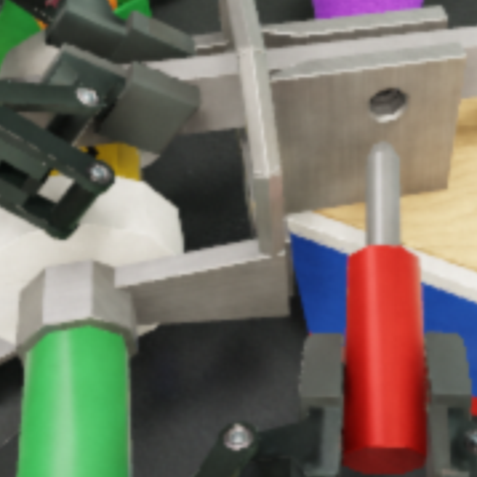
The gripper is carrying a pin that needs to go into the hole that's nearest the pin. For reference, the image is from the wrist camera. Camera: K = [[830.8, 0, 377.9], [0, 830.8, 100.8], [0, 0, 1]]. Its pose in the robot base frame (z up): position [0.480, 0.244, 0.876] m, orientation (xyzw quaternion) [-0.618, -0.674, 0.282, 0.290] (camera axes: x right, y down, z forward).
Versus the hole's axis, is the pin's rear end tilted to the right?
no
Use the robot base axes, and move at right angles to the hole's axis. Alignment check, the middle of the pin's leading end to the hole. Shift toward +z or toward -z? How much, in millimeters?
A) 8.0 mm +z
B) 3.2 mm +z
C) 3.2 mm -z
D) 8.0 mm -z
B
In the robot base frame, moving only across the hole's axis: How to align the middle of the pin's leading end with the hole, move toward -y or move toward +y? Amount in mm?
+y, 3.9 mm
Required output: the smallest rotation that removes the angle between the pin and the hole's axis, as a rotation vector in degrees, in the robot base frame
[2, -6, 13]
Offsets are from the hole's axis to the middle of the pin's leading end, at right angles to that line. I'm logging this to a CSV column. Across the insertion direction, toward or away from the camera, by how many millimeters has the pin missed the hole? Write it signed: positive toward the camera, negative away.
-2.0
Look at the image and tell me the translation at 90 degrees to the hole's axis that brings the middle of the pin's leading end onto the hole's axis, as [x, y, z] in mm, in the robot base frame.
[-1.2, 3.9, 3.2]
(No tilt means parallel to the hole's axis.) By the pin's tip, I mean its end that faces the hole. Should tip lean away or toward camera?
away
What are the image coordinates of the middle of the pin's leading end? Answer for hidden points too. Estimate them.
(382, 146)
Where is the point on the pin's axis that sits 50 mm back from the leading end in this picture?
(383, 333)
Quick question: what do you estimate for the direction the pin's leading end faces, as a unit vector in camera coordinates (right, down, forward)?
[0.00, -0.75, 0.66]
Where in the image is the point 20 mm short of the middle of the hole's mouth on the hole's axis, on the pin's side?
(408, 160)
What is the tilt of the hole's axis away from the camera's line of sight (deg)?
45°
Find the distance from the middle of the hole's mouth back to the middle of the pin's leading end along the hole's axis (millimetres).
11.4 mm
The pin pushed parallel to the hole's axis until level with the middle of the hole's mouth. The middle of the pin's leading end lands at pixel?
(372, 115)
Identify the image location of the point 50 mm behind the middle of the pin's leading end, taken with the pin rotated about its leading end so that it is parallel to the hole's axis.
(439, 316)
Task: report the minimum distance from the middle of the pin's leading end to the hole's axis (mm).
5.2 mm
